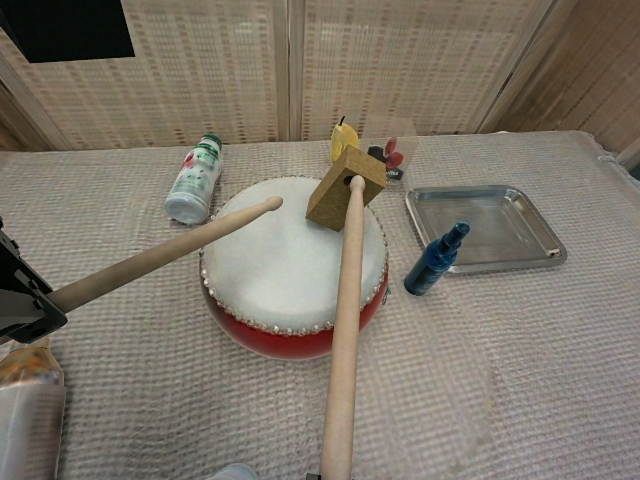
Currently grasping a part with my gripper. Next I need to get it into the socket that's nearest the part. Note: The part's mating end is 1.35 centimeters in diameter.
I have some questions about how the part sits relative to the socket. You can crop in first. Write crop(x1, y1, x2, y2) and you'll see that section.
crop(300, 150, 400, 250)
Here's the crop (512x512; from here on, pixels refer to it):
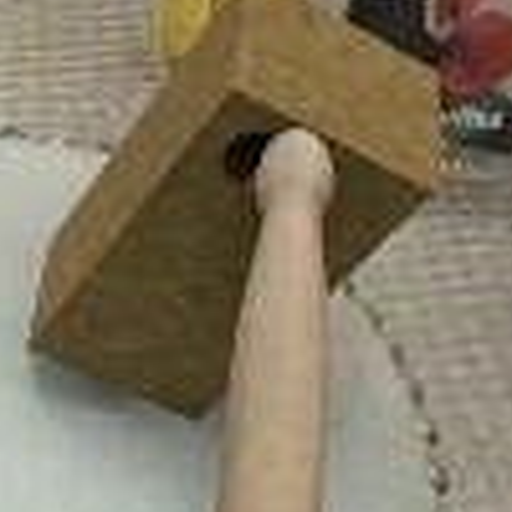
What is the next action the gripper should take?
Shift the part 6 mm left and 7 mm to the far side. Then slide it straight in.
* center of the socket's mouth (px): (260,161)
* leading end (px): (297,139)
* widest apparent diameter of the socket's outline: 78 px
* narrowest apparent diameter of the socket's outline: 58 px
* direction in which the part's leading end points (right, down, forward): [0.13, -0.81, 0.57]
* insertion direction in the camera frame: [0.14, -0.81, 0.57]
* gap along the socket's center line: 1 mm
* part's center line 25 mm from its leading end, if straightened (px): (289,240)
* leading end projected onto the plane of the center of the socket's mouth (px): (298,136)
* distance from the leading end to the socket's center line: 9 mm
